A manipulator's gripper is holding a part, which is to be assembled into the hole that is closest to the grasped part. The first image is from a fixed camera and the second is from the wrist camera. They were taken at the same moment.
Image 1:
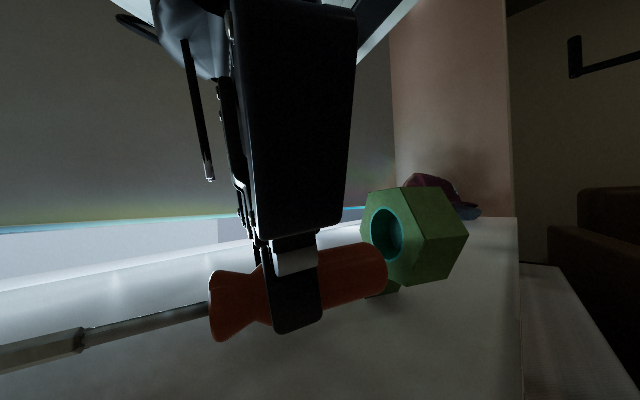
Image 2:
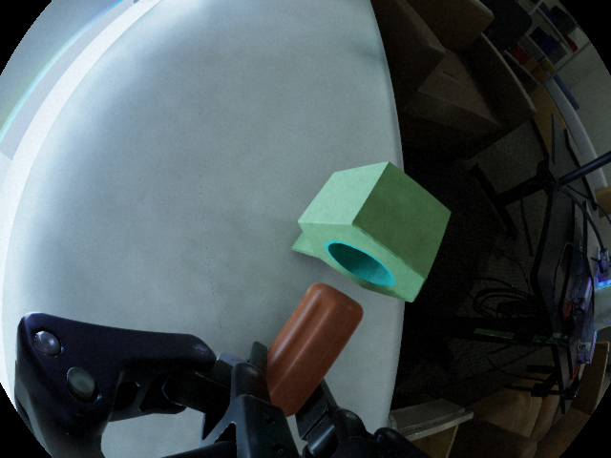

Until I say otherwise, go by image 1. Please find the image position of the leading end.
(374, 265)

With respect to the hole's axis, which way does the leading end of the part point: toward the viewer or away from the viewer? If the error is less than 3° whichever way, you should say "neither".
neither

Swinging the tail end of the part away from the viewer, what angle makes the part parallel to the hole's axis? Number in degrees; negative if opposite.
1

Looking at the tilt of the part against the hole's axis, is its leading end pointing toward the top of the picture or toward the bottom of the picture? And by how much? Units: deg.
4° up

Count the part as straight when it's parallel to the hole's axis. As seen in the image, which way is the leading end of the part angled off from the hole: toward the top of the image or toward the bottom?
top

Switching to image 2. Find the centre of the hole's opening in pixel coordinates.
(359, 265)

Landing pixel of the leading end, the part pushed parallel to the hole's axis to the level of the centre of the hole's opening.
(352, 274)

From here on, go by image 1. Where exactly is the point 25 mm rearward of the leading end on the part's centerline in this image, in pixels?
(337, 275)

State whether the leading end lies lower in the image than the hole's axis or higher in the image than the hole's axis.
lower

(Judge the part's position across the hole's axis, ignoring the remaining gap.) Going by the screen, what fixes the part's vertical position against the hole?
Bring it higher

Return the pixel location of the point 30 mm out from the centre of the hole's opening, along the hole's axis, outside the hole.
(342, 237)

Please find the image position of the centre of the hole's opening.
(384, 233)

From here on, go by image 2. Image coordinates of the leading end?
(340, 294)

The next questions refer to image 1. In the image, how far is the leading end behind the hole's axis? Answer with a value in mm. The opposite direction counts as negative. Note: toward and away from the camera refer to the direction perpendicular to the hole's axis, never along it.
-0.4

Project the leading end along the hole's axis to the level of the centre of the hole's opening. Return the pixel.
(390, 263)

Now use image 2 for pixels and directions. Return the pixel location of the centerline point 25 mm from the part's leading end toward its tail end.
(313, 337)

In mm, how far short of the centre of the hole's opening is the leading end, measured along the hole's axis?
11.6 mm

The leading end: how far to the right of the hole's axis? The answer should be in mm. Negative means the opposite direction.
-0.3
